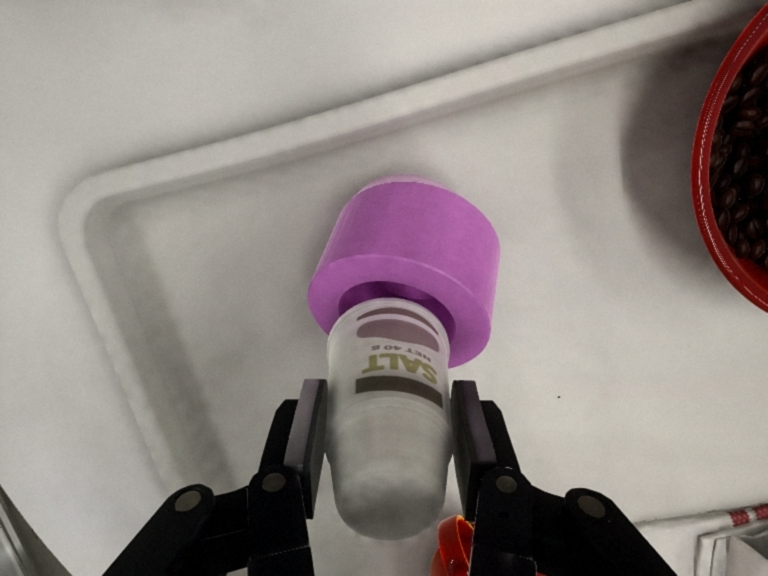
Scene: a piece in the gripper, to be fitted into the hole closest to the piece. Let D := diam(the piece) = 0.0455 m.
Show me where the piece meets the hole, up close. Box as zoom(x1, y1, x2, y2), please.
zoom(200, 136, 640, 576)
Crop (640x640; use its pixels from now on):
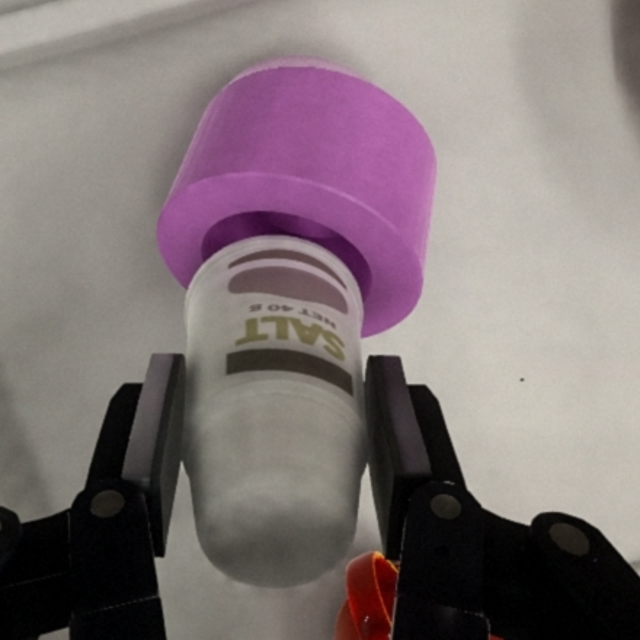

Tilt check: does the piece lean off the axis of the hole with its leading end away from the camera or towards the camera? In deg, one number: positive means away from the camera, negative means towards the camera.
25

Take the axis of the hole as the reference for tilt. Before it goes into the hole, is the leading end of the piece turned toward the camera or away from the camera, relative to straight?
away

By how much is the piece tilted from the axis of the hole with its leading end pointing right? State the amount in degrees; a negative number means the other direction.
-9

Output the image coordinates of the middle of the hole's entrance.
[285, 269]

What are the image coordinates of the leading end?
[273, 311]

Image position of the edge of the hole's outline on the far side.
[272, 313]

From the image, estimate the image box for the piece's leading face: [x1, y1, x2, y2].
[185, 234, 361, 381]

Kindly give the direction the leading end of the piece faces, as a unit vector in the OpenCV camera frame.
[0.00, -0.46, 0.89]

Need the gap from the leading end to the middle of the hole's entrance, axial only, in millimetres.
13.1 mm

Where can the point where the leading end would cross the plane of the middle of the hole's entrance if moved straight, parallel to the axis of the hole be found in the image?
[284, 271]
